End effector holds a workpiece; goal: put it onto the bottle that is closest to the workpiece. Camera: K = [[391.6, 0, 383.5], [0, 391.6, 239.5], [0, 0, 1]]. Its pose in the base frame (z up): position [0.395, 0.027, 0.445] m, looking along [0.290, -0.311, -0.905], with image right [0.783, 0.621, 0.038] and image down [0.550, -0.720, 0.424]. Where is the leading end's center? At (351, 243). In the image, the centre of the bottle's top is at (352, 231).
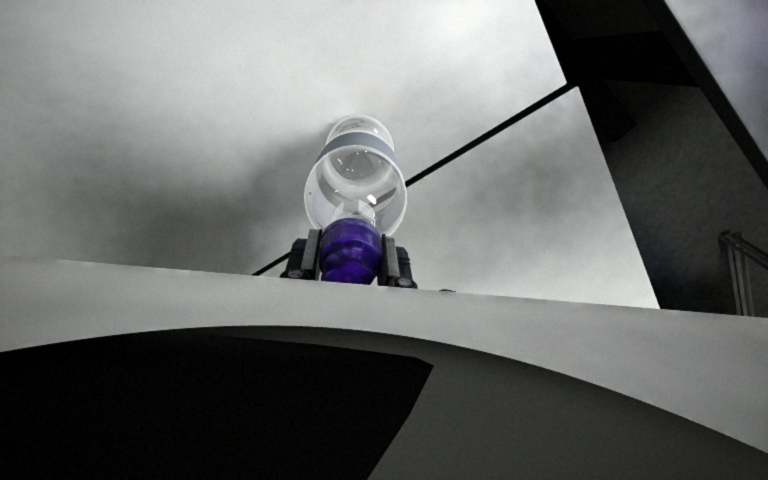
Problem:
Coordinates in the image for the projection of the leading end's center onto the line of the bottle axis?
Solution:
(351, 251)
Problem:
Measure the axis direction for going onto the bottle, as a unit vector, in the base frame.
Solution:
[0.00, 0.00, -1.00]
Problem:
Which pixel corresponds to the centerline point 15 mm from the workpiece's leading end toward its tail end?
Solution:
(350, 262)
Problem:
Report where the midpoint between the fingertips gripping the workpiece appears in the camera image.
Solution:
(350, 248)
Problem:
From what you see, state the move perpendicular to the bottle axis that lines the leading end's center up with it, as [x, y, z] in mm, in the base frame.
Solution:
[2.5, -3.7, 0.0]
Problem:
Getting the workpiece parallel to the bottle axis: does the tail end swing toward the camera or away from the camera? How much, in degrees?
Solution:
12° toward
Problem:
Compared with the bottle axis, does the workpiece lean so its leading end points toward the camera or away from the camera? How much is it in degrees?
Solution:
12° toward
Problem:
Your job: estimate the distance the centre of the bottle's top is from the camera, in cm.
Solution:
22.6 cm
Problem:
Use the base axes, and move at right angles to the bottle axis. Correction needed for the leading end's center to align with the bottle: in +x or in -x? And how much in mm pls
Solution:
2.5 mm +x
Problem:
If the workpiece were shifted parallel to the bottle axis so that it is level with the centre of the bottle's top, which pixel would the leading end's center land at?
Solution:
(353, 224)
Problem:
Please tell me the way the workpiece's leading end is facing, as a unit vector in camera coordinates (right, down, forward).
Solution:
[-0.03, -0.60, 0.80]
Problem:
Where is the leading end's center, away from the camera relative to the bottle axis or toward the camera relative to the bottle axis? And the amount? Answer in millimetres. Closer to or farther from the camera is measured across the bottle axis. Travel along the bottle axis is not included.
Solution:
4.4 mm toward
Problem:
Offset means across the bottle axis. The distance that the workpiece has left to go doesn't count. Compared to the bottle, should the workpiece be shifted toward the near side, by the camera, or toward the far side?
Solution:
Toward the far side, 4.4 mm.
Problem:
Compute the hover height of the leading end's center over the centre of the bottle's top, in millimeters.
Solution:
25.2
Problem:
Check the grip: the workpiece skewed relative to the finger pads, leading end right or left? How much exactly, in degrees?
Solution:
0°
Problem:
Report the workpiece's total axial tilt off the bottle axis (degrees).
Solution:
12
